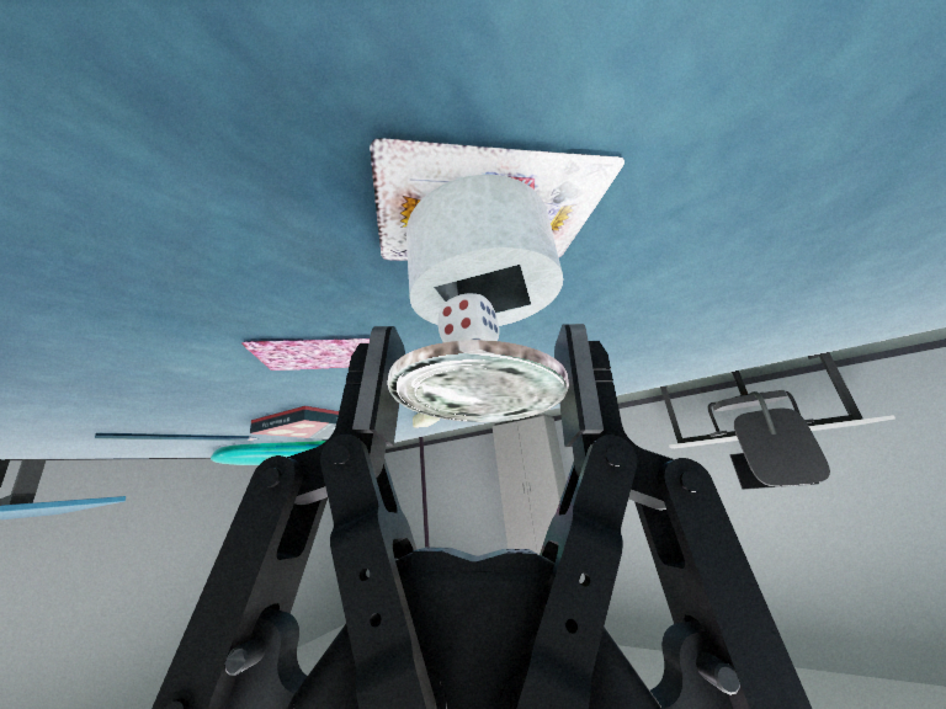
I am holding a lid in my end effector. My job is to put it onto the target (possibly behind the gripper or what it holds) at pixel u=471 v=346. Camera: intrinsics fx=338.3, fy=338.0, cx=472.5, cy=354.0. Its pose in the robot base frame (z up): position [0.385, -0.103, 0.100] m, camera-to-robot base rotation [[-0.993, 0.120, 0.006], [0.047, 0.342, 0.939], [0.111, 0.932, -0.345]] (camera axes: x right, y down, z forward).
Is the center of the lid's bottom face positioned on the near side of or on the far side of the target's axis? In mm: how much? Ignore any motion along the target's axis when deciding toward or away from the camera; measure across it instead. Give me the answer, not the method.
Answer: Near side, 2.6 mm

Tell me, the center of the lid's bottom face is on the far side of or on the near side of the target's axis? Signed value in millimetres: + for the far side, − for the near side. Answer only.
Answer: -2.6

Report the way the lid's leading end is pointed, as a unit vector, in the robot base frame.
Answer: [-0.12, 0.15, -0.98]

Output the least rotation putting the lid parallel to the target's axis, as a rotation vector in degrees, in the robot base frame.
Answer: [-9, -7, 0]

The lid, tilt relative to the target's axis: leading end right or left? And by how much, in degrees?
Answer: Right, 7.0°

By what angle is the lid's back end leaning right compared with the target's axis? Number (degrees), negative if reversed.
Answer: -7.0

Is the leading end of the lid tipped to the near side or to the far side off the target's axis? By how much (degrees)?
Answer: Far side, 8.8°

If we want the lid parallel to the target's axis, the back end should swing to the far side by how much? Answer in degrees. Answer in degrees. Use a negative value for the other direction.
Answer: +8.8

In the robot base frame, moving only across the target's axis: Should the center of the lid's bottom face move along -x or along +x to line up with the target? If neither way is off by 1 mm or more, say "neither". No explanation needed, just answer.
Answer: neither

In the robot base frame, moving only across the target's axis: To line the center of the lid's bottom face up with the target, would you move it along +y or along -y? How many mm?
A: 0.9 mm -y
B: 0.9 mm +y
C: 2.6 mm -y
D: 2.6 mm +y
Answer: D

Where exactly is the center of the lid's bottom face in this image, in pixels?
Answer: [477, 385]

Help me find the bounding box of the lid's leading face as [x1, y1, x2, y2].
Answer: [388, 340, 567, 413]

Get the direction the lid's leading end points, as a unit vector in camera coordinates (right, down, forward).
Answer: [0.02, -0.88, 0.48]

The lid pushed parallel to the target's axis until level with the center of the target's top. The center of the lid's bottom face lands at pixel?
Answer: [472, 343]
